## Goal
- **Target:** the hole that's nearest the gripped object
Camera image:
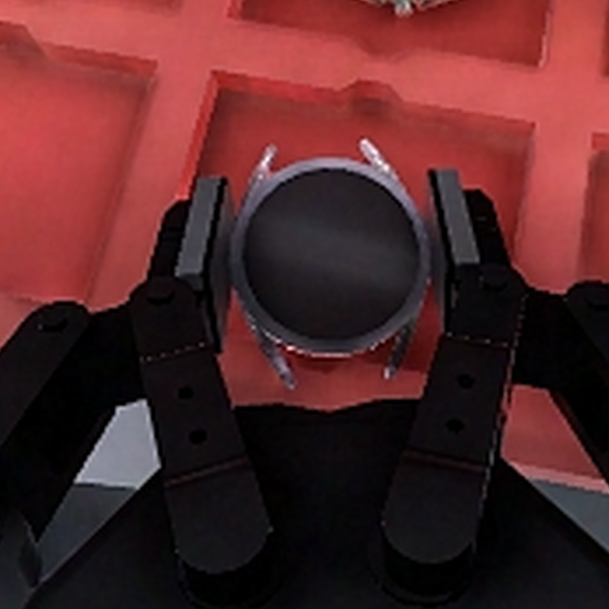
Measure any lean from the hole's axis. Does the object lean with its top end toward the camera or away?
toward
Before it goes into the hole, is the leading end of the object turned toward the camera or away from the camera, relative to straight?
away
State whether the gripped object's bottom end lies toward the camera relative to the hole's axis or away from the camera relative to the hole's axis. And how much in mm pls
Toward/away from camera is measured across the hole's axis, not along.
toward, 15.7 mm
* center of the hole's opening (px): [345, 217]
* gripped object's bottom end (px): [329, 261]
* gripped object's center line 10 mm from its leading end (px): [331, 253]
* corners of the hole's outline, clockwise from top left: [215, 54], [539, 107], [497, 405], [134, 335]
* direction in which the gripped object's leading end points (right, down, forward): [-0.10, 0.24, 0.97]
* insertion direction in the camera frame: [0.02, 0.33, 0.94]
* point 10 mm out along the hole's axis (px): [343, 203]
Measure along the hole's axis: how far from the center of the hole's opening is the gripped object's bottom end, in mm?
Unclear from this far: roughly 0 to 22 mm. A closer look would help.
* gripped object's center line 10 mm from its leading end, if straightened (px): [326, 249]
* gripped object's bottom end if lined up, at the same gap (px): [342, 196]
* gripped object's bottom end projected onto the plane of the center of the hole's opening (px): [332, 278]
